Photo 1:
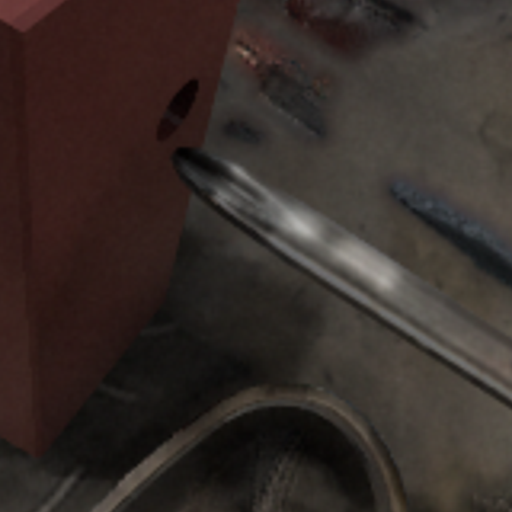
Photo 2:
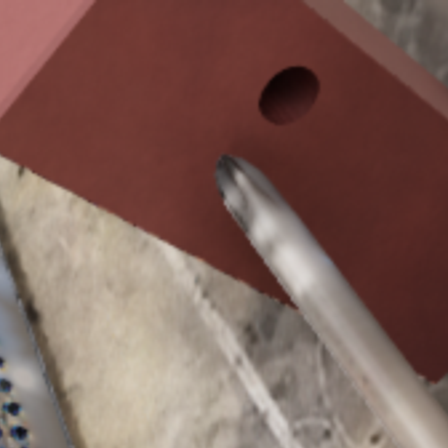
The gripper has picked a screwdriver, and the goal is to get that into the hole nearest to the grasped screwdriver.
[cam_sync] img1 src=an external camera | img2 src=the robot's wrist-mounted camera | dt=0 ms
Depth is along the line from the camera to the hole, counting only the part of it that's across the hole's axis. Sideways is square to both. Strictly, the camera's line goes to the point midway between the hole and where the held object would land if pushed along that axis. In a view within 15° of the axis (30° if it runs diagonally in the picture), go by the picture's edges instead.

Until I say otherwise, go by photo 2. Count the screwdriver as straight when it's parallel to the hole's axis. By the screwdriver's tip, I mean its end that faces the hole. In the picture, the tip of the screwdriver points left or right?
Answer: right
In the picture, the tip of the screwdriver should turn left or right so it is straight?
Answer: left
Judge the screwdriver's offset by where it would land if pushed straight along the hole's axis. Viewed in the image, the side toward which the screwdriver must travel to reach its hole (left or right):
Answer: Right
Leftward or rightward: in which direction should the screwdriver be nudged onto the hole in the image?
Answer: Rightward
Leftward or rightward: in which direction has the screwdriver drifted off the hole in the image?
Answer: Leftward
